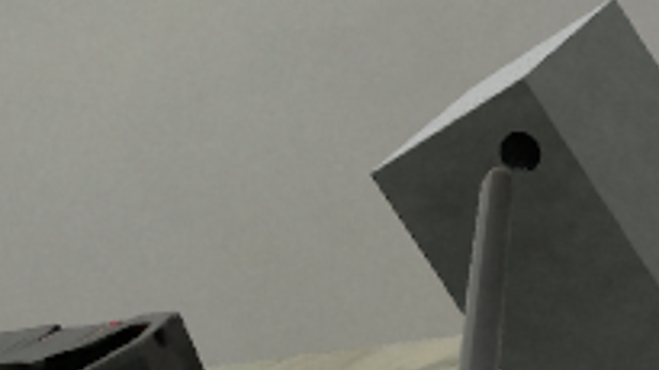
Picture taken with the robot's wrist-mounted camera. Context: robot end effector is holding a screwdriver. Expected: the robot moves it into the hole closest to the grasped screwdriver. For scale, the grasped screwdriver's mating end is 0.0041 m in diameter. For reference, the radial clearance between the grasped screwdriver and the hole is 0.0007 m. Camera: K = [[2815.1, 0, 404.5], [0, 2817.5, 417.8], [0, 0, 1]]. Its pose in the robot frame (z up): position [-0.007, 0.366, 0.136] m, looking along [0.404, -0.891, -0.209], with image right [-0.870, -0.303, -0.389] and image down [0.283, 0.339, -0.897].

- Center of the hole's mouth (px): [520, 152]
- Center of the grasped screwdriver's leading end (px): [499, 171]
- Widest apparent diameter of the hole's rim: 43 px
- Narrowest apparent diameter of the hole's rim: 39 px
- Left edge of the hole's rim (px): [499, 150]
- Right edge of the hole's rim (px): [541, 154]
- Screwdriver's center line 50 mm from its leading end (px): [483, 314]
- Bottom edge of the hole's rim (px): [519, 173]
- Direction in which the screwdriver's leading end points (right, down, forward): [0.06, -0.38, 0.92]
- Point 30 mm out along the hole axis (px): [451, 218]
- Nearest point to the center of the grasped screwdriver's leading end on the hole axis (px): [499, 172]
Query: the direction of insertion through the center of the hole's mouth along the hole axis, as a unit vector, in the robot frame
[0.00, -1.00, 0.00]
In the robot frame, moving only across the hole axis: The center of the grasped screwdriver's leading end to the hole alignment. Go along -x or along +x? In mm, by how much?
-x, 0.1 mm
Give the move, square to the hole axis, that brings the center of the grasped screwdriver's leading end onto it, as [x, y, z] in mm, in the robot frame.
[-0.1, 0.0, 0.0]
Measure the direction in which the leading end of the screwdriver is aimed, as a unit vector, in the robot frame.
[0.21, -0.97, 0.13]
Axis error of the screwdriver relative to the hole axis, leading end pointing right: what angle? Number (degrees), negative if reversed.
-14
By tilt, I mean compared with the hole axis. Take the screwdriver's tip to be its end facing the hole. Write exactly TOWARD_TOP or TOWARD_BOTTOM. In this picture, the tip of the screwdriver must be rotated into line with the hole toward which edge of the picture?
TOWARD_BOTTOM
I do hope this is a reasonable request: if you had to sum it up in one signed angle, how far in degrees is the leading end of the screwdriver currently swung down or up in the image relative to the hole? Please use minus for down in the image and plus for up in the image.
+2°
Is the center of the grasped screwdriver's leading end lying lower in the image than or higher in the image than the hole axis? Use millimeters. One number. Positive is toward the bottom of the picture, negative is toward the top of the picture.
0.0
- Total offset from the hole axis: 0.1 mm
